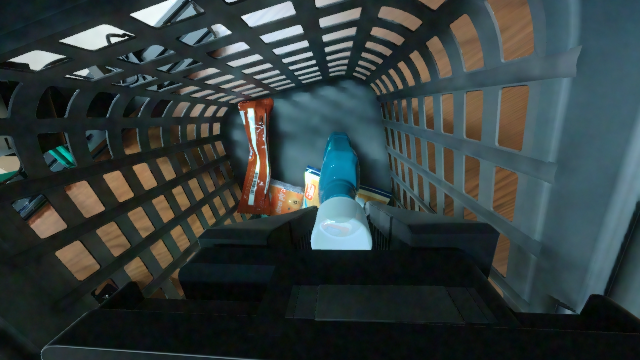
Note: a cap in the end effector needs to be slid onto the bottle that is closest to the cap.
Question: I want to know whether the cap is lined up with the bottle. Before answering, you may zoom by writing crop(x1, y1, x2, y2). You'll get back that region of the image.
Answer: crop(290, 160, 410, 280)
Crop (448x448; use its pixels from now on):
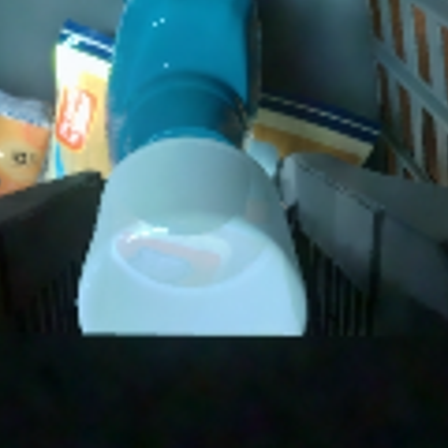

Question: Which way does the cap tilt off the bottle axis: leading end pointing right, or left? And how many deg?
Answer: 1° right

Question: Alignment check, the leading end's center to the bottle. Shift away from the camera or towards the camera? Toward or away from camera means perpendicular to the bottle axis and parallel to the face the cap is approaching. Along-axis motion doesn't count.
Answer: Away

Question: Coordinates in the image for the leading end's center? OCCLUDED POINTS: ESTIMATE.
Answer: (188, 218)

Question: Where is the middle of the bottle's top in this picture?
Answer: (186, 185)

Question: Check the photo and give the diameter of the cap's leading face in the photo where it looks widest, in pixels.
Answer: 187

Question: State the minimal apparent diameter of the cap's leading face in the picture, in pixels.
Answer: 160

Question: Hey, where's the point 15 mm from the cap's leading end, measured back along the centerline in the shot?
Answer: (190, 269)

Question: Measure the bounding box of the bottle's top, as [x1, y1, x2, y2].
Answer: [124, 129, 249, 238]

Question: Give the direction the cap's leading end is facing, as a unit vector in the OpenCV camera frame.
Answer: [0.08, -0.37, 0.93]

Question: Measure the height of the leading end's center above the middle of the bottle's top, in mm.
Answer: 20.4

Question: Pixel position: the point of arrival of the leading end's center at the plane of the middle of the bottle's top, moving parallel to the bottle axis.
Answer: (185, 163)

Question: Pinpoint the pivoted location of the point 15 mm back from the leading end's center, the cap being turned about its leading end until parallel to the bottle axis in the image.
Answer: (191, 269)
